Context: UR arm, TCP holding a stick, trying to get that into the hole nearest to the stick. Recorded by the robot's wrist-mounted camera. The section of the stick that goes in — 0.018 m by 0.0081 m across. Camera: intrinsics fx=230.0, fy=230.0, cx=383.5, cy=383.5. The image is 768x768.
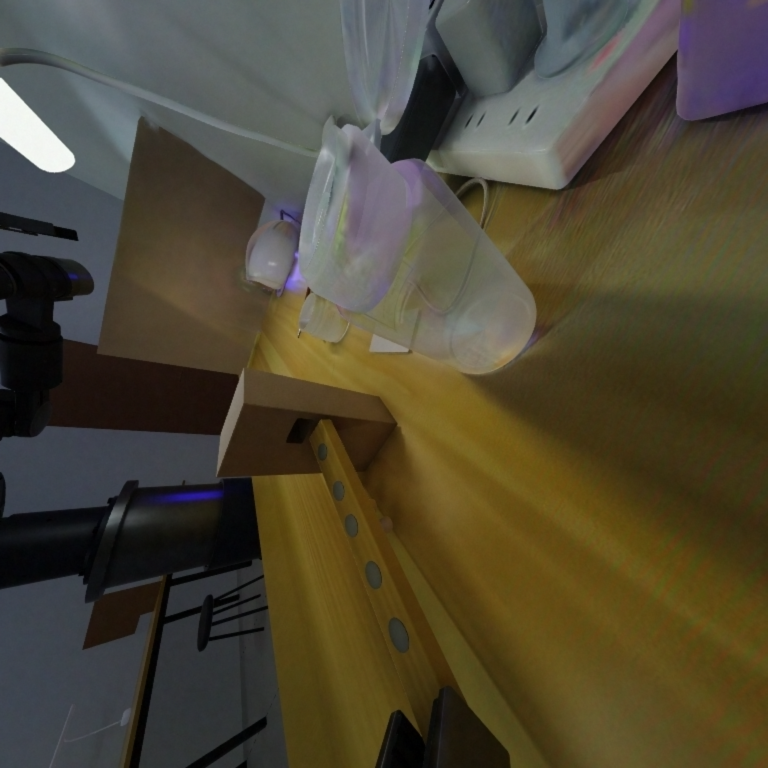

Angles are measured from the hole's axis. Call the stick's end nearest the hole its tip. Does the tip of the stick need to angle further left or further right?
Further right
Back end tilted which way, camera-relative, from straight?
Away from the camera.
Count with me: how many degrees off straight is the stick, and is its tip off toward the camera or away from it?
8 degrees, toward the camera.
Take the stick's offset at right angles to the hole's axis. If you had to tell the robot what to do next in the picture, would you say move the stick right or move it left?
I'd say move it left.
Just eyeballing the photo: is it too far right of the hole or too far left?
It's too far right.
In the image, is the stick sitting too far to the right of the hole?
Yes
